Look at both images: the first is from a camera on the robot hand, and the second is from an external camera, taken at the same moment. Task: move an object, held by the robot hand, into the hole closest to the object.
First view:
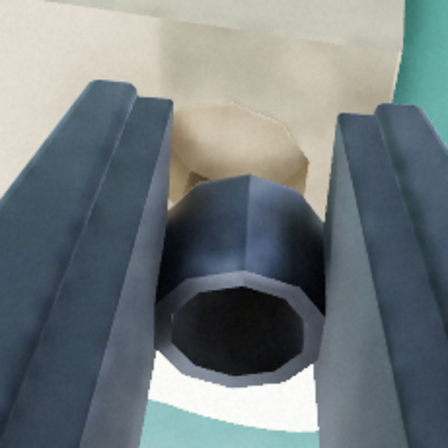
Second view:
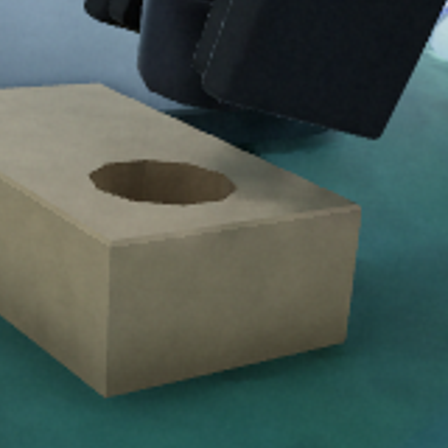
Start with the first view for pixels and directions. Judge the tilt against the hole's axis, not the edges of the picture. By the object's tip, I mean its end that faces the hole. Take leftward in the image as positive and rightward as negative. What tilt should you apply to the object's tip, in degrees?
-7°

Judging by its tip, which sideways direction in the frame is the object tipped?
Left

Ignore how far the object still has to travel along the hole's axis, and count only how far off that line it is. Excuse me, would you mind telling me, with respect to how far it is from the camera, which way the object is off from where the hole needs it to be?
Too near the camera

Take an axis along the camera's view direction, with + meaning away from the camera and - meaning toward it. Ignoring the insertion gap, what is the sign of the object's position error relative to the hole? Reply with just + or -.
-

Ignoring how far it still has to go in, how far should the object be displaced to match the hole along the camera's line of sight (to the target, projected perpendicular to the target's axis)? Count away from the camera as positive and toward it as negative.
+3 mm

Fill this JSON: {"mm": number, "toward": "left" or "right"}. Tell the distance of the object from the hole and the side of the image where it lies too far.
{"mm": 3, "toward": "right"}

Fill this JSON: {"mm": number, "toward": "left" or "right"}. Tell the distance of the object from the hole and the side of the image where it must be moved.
{"mm": 3, "toward": "left"}
